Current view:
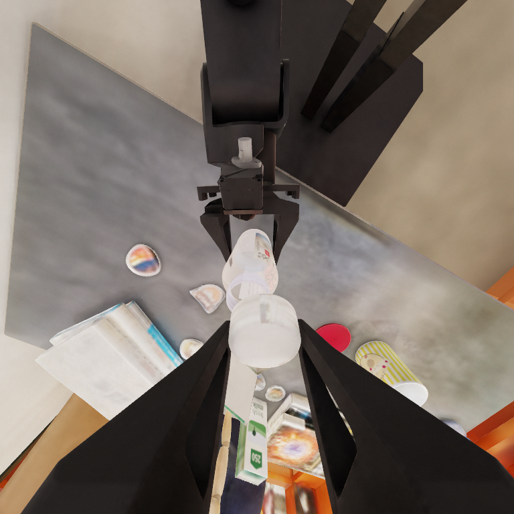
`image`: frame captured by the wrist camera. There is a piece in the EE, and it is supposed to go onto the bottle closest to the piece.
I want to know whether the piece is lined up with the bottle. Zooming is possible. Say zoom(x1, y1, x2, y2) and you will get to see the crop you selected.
zoom(180, 250, 320, 390)
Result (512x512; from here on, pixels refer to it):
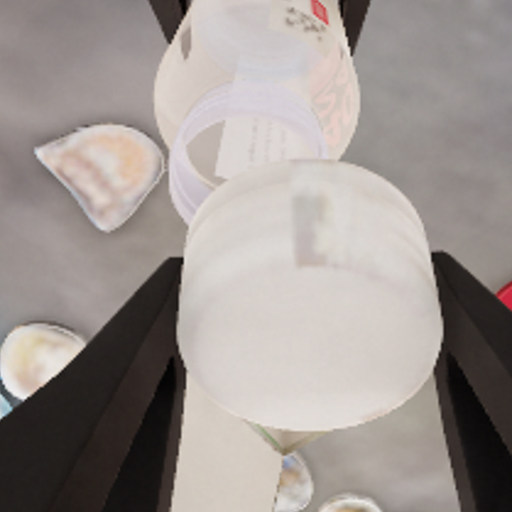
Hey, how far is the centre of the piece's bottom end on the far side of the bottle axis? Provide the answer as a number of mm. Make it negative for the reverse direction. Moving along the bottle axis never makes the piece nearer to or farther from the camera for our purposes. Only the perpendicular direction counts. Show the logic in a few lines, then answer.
Leading end at [305, 250], bottle at [247, 184]
Gap along the axis ≈ 26.8 mm
Pushed straight on, it lands at [302, 170]
Its miss has a component of 16.4 px toward the camera
Scale that way ≈ 4.02 px/mm
Offset = 16.4 / 4.02 = 4.1 mm
So: -4.1
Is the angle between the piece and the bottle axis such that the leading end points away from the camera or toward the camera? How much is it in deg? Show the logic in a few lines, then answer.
If it were straight, the piece would be seen about 38° from end-on
It's seen about 44° from end-on
Its tail end leans 44 - 38 = 6° away from the camera, so its leading end points toward the camera
So: Toward, 6°
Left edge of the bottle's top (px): [167, 181]
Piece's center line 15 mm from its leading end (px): [308, 322]
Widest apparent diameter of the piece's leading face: 238 px
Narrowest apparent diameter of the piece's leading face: 179 px
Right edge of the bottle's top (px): [327, 187]
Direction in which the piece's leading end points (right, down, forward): [0.00, -0.42, 0.91]
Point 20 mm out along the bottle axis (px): [240, 242]
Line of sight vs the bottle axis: 32°
